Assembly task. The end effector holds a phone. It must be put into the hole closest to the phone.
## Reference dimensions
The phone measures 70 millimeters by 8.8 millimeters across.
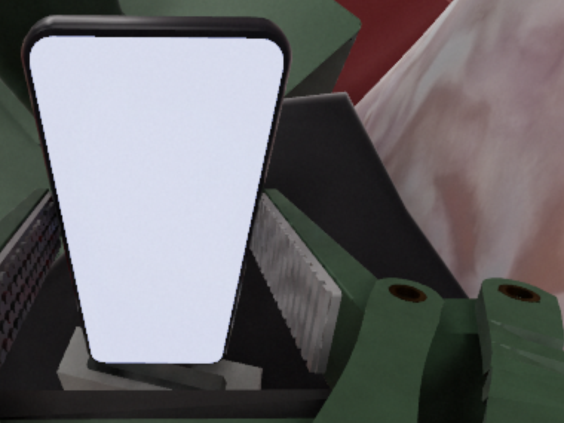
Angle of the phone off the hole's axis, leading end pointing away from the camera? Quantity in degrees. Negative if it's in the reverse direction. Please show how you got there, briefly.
Leading end at (157, 358)
50 mm back along its center line: (157, 299)
If it were straight, that would be at (156, 304)
The difference has a component of 5.0 px farther from the camera
At about 1.92 px/mm, that's 5.0 / 1.92 = 2.6 mm
Its tail end leans asin(2.6 / 50) = 3° that way, so its leading end points closer to the camera
Answer: -3
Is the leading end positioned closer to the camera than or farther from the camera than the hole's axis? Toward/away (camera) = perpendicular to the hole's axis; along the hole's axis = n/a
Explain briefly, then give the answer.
Leading end at (157, 358), hole at (155, 372)
Gap along the axis ≈ 8.3 mm
Pushed straight in, it lands at (157, 365)
Its miss has a component of 7.2 px farther from the camera
Scale that way ≈ 1.77 px/mm
Offset = 7.2 / 1.77 = 4.1 mm
Answer: farther
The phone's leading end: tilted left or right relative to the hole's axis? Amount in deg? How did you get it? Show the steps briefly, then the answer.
Leading end at (157, 358)
50 mm back along its center line: (157, 299)
If it were straight, that would be at (156, 304)
The difference has a component of 0.6 px right
At about 2.29 px/mm, that's 0.6 / 2.29 = 0.3 mm
Its tail end leans asin(0.3 / 50) = 0° that way
Answer: 0 degrees
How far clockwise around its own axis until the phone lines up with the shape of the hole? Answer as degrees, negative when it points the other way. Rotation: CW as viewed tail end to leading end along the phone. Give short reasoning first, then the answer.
Across its leading end, its midline runs from (99, 357) to (214, 358)
Matched to the hole, that would run from (102, 345) to (214, 371)
So it's rolled about 13° counterclockwise
Answer: 13
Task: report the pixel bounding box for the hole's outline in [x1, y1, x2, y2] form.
[84, 345, 227, 402]
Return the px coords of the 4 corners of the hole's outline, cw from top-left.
(93, 345), (227, 376), (223, 402), (84, 368)
